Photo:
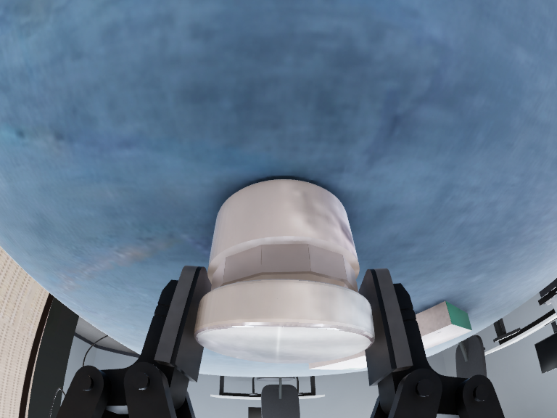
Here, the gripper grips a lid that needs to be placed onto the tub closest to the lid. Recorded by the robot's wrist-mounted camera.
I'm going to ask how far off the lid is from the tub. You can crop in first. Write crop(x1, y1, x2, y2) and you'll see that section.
crop(160, 158, 420, 418)
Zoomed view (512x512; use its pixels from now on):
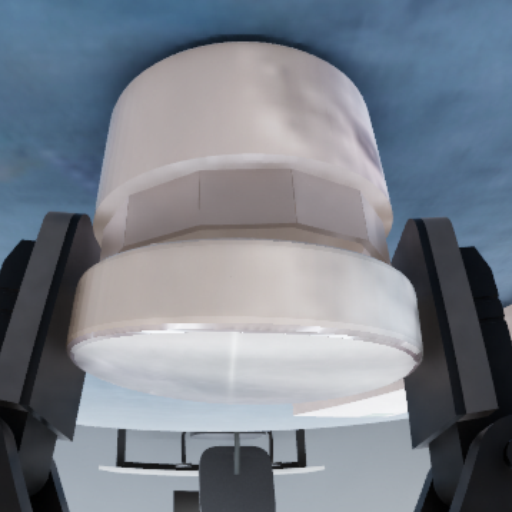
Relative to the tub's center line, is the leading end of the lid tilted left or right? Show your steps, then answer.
Leading end at x=245, y=310
10 mm back along its center line: x=244, y=364
If it were straight, that would be at x=247, y=364
The difference has a component of 3.2 px left
At about 6.03 px/mm, that's 3.2 / 6.03 = 0.5 mm
Its back end leans asin(0.5 / 10) = 3° that way, so its leading end points right
=> right
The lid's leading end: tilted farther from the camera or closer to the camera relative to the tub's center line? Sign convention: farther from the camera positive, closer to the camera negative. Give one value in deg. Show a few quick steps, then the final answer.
Leading end at x=245, y=310
10 mm back along its center line: x=244, y=364
If it were straight, that would be at x=247, y=364
The difference has a component of 0.1 px closer to the camera
At about 1.32 px/mm, that's 0.1 / 1.32 = 0.1 mm
Its back end leans asin(0.1 / 10) = 1° that way, so its leading end points farther from the camera
=> 1
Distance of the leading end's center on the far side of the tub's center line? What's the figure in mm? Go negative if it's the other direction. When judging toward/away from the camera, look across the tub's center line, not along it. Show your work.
Leading end at x=245, y=310, tub at x=245, y=290
Gap along the axis ≈ 4.1 mm
Pushed straight on, it lands at x=244, y=289
Its miss has a component of 1.5 px closer to the camera
Scale that way ≈ 2.01 px/mm
Offset = 1.5 / 2.01 = 0.7 mm
=> -0.7
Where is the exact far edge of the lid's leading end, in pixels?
x=247, y=352
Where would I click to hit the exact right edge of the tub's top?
x=387, y=281
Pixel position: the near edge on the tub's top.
x=242, y=221
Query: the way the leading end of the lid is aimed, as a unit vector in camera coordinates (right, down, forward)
[0.03, -0.74, 0.68]
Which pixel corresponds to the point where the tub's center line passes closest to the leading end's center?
x=245, y=311
